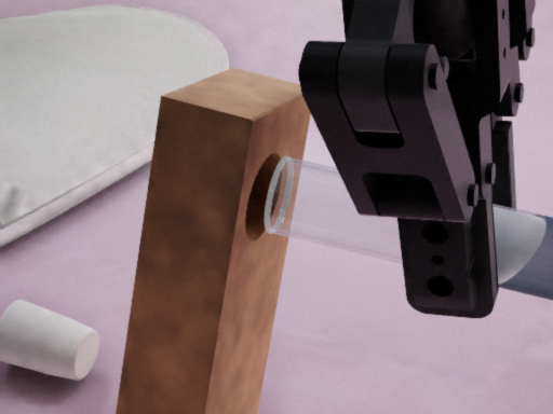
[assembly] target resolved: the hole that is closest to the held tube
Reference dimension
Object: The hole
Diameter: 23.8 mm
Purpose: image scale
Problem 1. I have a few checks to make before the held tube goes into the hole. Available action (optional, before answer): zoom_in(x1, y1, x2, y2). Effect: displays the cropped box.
zoom_in(190, 90, 440, 340)
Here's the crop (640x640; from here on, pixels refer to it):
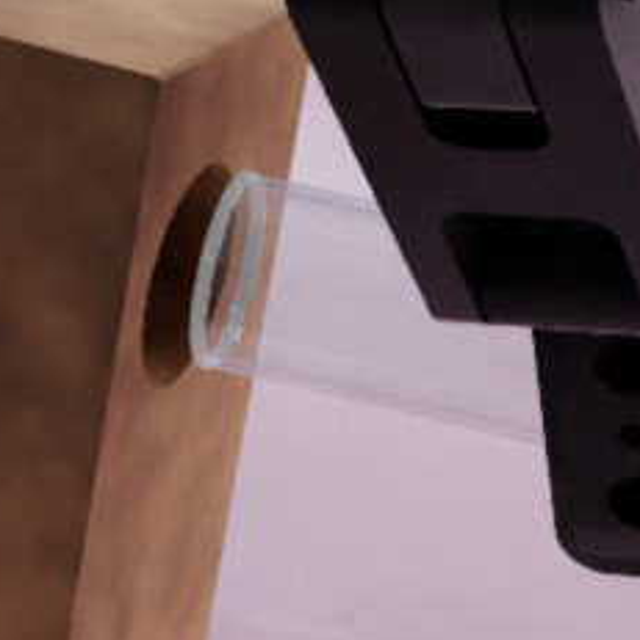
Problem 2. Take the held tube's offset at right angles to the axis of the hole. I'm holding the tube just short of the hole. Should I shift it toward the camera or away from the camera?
I should shift it toward the camera.
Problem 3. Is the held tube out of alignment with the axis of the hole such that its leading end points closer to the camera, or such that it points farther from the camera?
closer
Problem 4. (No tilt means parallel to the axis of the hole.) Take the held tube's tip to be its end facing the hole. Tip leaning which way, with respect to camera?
Toward the camera.
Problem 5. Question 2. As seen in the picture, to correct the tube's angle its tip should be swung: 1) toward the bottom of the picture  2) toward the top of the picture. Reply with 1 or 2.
2
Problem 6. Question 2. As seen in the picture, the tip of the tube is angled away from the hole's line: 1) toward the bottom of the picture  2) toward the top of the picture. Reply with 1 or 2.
1
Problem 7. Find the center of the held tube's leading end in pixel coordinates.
[220, 267]
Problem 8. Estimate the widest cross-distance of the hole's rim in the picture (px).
233 px
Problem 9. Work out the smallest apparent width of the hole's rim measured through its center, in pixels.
72 px
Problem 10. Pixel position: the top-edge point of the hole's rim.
[221, 163]
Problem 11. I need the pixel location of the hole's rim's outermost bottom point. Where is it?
[158, 388]
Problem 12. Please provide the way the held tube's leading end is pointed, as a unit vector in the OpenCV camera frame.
[-0.95, -0.22, 0.22]
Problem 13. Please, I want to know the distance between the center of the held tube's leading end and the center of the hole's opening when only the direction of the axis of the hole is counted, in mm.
2.0 mm
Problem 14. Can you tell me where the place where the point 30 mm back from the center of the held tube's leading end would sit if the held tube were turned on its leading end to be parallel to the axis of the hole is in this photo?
[497, 344]
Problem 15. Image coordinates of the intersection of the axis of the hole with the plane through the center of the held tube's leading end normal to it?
[208, 281]
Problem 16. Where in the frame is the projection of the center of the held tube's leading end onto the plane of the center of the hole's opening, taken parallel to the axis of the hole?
[202, 262]
